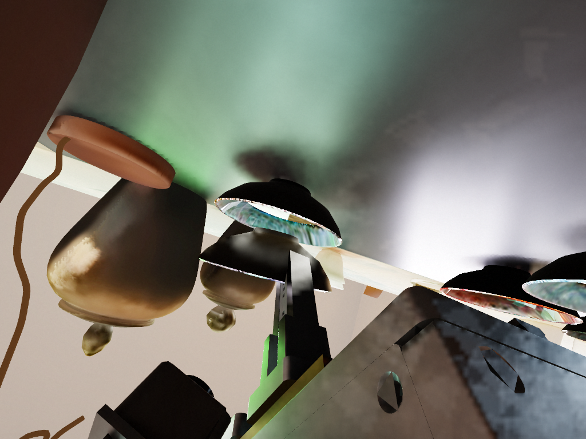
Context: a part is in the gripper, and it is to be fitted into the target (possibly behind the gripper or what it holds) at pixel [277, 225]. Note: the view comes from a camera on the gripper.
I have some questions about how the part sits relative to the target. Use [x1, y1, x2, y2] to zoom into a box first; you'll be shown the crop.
[210, 140, 410, 340]
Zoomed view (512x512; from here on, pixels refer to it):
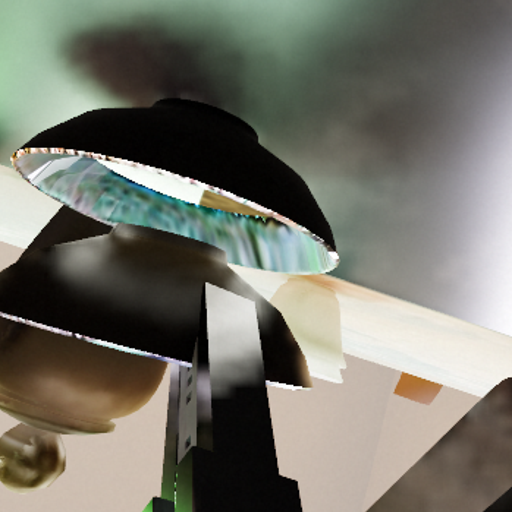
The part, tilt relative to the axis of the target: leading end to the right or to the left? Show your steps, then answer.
Leading end at (171, 239)
20 mm back along its center line: (150, 316)
If it were straight, that would be at (145, 315)
The difference has a component of 4.6 px to the right
At about 4.06 px/mm, that's 4.6 / 4.06 = 1.1 mm
Its rear end leans asin(1.1 / 20) = 3° that way, so its leading end points to the left
Answer: Left
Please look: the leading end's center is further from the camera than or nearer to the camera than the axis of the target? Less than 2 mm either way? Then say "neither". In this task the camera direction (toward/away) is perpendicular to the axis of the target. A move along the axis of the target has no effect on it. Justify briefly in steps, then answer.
Leading end at (171, 239), target at (173, 219)
Gap along the axis ≈ 4.8 mm
Pushed straight in, it lands at (176, 221)
Its miss has a component of 0.4 px further from the camera
Scale that way ≈ 0.76 px/mm
Offset = 0.4 / 0.76 = 0.5 mm
Answer: neither
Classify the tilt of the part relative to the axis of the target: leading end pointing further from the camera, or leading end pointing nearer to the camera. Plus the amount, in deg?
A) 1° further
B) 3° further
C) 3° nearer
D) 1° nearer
C
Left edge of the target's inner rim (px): (20, 169)
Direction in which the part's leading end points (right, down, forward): [0.25, -0.95, 0.17]
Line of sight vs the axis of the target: 79°
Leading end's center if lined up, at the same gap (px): (168, 237)
